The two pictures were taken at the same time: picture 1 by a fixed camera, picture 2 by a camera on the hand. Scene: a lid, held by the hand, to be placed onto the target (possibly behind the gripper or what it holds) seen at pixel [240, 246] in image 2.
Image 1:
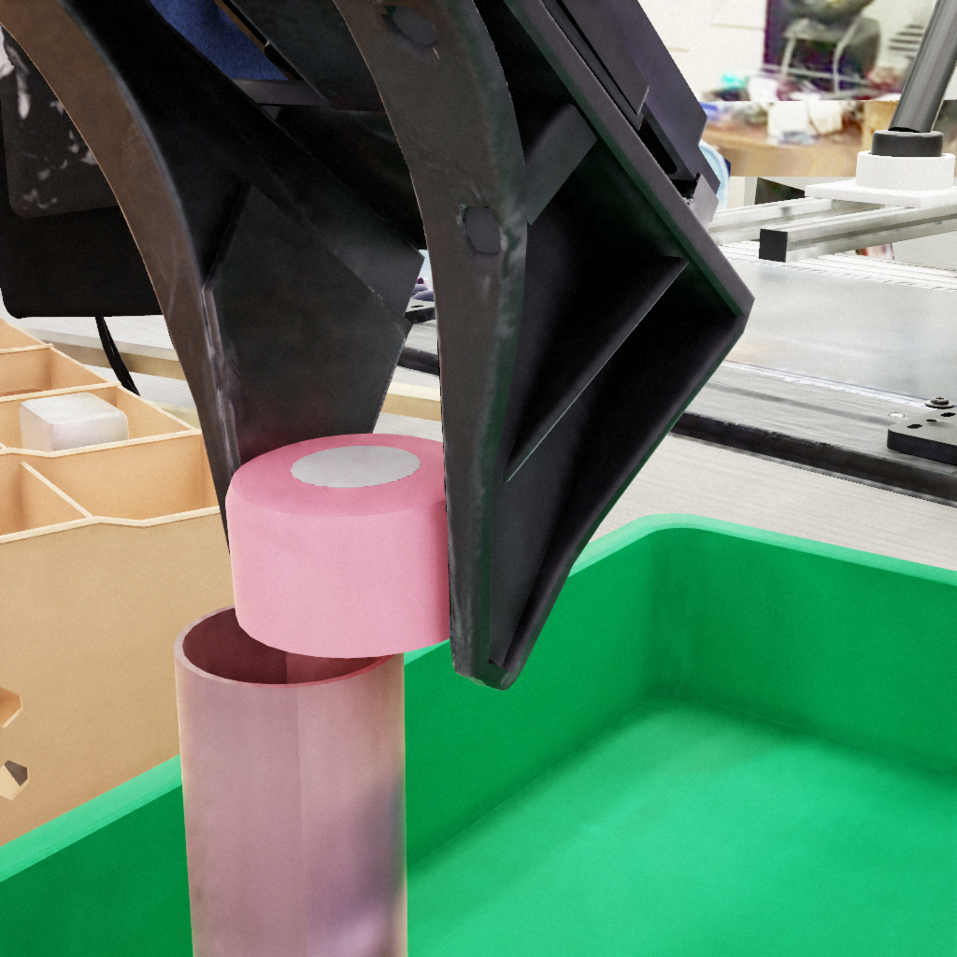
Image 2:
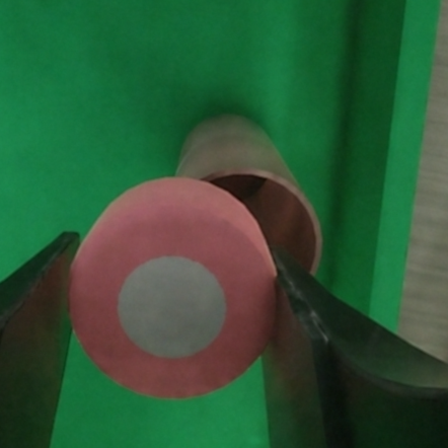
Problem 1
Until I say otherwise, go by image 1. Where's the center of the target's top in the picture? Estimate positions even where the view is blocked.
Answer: (289, 638)

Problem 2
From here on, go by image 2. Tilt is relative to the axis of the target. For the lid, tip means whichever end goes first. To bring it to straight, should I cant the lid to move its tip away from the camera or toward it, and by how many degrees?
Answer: Tip toward the camera, 2.6°

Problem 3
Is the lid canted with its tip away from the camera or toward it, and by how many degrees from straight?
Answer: Tip away from the camera, 2.6°

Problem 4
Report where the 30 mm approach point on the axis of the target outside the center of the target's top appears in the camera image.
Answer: (248, 294)

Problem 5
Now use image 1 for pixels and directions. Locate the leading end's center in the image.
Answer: (364, 601)

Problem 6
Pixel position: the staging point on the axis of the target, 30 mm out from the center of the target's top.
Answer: (283, 480)

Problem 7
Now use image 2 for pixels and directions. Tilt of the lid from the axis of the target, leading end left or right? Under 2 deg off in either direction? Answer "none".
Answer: none

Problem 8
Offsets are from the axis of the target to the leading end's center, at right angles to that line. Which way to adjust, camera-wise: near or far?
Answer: Near.

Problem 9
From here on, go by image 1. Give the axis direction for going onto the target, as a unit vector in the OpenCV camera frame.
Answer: [0.00, 0.95, 0.30]

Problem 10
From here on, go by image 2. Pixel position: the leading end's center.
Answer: (176, 267)

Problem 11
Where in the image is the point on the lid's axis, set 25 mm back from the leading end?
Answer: (171, 308)

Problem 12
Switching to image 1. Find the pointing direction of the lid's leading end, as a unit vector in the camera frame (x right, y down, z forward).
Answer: [0.03, 0.94, 0.33]

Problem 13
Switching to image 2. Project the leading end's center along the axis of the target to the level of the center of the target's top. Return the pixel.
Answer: (178, 252)

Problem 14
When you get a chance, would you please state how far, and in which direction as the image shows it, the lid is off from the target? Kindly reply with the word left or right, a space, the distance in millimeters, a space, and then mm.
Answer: left 16 mm

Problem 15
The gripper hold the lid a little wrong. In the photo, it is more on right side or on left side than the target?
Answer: Left side

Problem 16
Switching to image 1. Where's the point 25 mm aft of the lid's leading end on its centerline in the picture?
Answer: (355, 466)

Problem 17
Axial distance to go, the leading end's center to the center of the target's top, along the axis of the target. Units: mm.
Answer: 10 mm

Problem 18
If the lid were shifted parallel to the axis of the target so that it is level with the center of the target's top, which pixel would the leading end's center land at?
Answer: (365, 655)

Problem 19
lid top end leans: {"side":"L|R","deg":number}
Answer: {"side":"L","deg":2.1}

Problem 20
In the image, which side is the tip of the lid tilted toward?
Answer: Right

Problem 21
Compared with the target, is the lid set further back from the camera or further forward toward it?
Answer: Further forward

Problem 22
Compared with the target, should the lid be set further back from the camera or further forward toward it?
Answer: Further back
